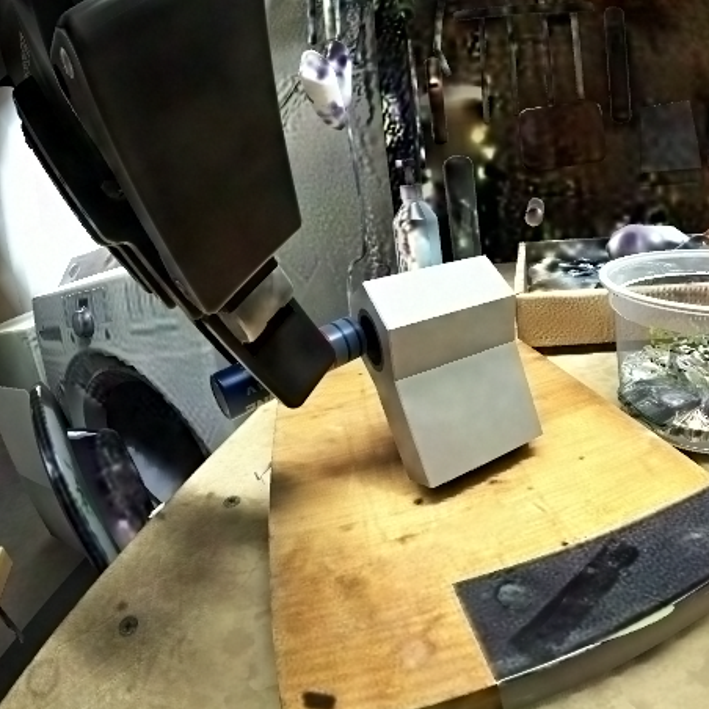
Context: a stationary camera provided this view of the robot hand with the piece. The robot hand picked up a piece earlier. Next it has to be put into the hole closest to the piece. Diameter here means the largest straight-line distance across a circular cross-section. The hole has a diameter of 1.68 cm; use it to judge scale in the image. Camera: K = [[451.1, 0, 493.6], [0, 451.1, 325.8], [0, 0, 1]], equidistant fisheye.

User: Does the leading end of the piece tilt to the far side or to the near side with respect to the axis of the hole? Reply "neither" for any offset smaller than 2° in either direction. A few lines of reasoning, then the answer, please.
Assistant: If it were straight, the piece would be seen about 75° from end-on
It's seen about 59° from end-on
Its back end leans 75 - 59 = 16° to the near side, so its leading end points to the far side
Final answer: far side

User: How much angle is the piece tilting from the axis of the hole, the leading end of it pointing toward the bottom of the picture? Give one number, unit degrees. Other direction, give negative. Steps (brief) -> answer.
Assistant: Leading end at (357, 334)
50 mm back along its center line: (220, 397)
If it were straight, that would be at (210, 378)
The difference has a component of 21.4 px toward the bottom of the picture
At about 3.5 px/mm, that's 21.4 / 3.5 = 6.1 mm
Its back end leans asin(6.1 / 50) = 7° that way, so its leading end points toward the top of the picture
Final answer: -7

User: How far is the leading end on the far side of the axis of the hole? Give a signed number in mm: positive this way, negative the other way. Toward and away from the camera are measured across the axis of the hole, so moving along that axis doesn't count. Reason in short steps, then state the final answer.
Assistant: Leading end at (357, 334), hole at (370, 340)
Gap along the axis ≈ 1.5 mm
Pushed straight in, it lands at (361, 333)
Its miss has a component of 6.2 px to the far side
Scale that way ≈ 0.87 px/mm
Offset = 6.2 / 0.87 = 7.1 mm
Final answer: 7.1

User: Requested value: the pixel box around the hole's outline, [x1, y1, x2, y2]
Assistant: [360, 314, 380, 365]

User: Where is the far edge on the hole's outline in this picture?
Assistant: (363, 342)

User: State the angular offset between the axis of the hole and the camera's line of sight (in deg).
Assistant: 73°

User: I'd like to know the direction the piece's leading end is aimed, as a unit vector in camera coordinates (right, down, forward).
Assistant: [0.59, -0.33, 0.73]
